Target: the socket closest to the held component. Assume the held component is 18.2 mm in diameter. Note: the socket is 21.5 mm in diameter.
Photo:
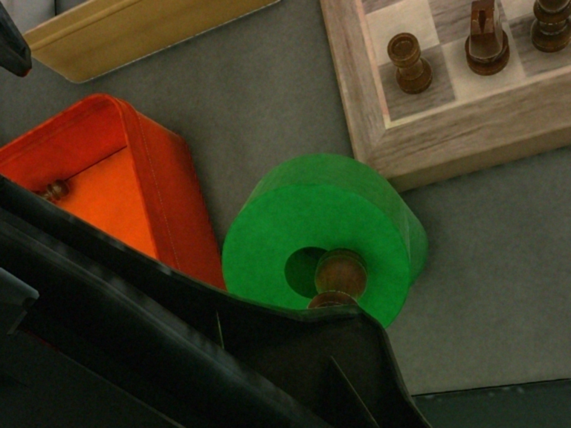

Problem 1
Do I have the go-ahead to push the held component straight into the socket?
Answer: No. Move the held component 10 mm left and 5 mm away from the camera. Then push it straight in.
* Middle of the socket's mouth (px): [313, 273]
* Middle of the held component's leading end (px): [342, 270]
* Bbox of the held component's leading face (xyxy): [317, 247, 368, 292]
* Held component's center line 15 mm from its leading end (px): [338, 291]
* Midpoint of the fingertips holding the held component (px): [317, 323]
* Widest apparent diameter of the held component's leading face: 52 px
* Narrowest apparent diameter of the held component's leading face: 45 px
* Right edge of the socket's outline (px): [342, 280]
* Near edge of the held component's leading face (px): [348, 247]
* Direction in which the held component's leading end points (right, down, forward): [0.18, -0.39, 0.90]
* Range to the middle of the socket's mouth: 21.0 cm
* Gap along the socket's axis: 2 mm
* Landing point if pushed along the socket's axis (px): [343, 267]
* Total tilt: 0°
